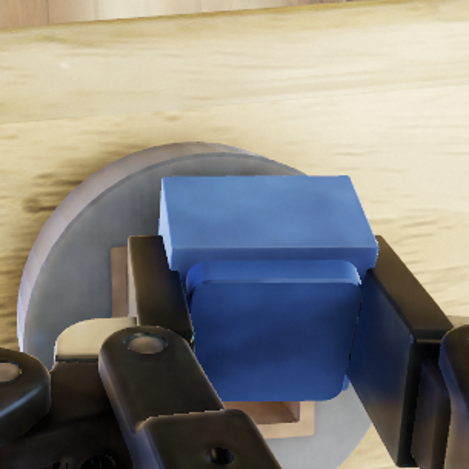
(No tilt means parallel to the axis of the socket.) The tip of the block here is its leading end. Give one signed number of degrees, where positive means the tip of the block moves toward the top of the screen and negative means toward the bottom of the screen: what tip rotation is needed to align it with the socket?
-27
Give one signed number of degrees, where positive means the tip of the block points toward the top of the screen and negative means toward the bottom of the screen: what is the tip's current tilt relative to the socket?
27
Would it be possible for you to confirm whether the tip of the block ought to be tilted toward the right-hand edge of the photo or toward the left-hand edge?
It ought to be tilted toward the left-hand edge.
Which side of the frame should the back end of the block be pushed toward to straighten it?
Right
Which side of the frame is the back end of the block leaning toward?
Left
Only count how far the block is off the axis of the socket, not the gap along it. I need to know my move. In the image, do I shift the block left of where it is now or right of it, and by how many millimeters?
Left of it, 3.0 mm
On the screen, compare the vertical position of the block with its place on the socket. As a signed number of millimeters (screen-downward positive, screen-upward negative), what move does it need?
+20.2 mm
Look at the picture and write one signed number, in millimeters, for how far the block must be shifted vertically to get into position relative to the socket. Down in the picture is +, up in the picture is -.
+20.2 mm
